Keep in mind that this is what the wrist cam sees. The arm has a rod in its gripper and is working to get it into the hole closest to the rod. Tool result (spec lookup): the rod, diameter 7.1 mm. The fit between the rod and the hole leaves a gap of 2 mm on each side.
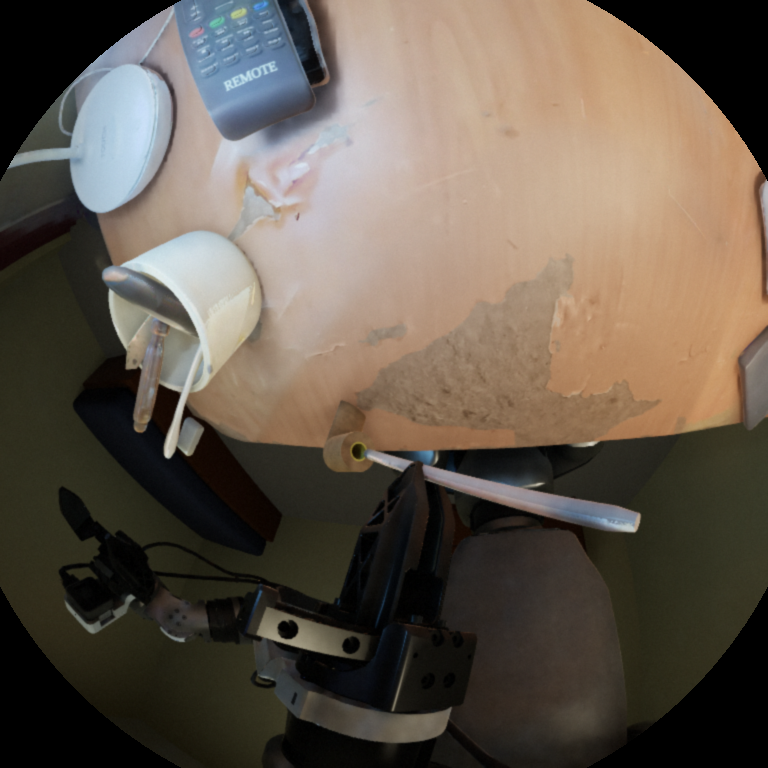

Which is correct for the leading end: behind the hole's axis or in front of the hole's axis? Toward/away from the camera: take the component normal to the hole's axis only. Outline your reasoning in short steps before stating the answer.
Leading end at (368,453), hole at (358,451)
Gap along the axis ≈ 2.6 mm
Pushed straight in, it lands at (366,454)
Its miss has a component of 7.2 px away from the viewer
Scale that way ≈ 1.23 px/mm
Offset = 7.2 / 1.23 = 5.9 mm
Final answer: behind

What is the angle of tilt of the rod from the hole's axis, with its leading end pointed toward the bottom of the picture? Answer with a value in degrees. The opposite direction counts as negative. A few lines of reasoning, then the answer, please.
Leading end at (368,453)
50 mm back along its center line: (402,465)
If it were straight, that would be at (416,448)
The difference has a component of 14.8 px toward the bottom of the picture
At about 1.8 px/mm, that's 14.8 / 1.8 = 8.2 mm
Its rear end leans asin(8.2 / 50) = 9° that way, so its leading end points toward the top of the picture
Final answer: -9

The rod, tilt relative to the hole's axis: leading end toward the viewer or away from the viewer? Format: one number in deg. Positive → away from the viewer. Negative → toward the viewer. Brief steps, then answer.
Leading end at (368,453)
50 mm back along its center line: (402,465)
If it were straight, that would be at (416,448)
The difference has a component of 13.7 px toward the viewer
At about 1.39 px/mm, that's 13.7 / 1.39 = 9.9 mm
Its rear end leans asin(9.9 / 50) = 11° that way, so its leading end points away from the viewer
Final answer: 11

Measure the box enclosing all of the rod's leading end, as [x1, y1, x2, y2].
[363, 448, 373, 458]

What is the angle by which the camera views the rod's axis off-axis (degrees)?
23

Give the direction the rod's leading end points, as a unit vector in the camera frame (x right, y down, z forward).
[-0.42, 0.09, 0.90]
